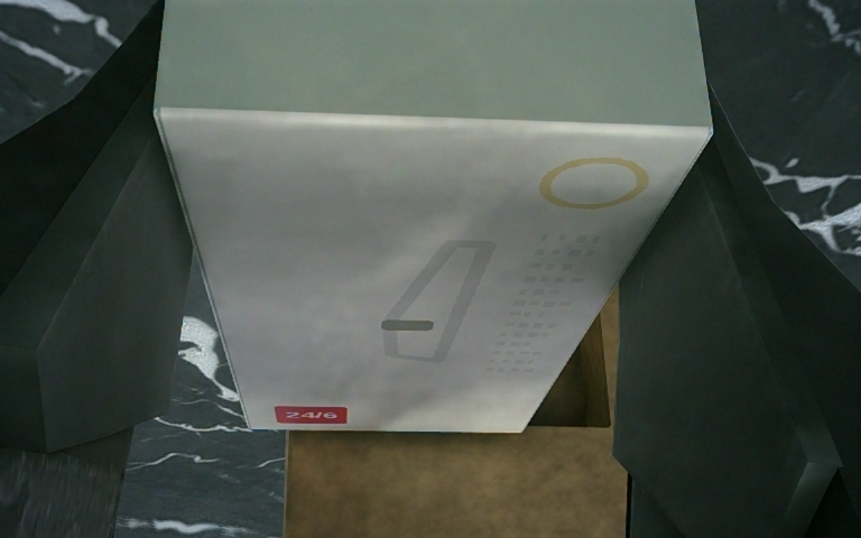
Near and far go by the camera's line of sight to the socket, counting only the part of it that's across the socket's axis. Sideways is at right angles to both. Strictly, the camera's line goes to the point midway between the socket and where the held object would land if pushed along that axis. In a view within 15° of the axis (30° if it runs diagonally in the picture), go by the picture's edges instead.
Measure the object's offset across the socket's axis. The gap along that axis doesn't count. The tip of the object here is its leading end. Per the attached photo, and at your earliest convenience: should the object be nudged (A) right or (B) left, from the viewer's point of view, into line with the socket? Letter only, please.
A

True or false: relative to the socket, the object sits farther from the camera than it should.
False

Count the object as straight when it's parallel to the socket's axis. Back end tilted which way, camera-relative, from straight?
Toward the camera.

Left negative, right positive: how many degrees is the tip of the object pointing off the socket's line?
3°

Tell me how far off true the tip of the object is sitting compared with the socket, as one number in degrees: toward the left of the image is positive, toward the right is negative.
-3°
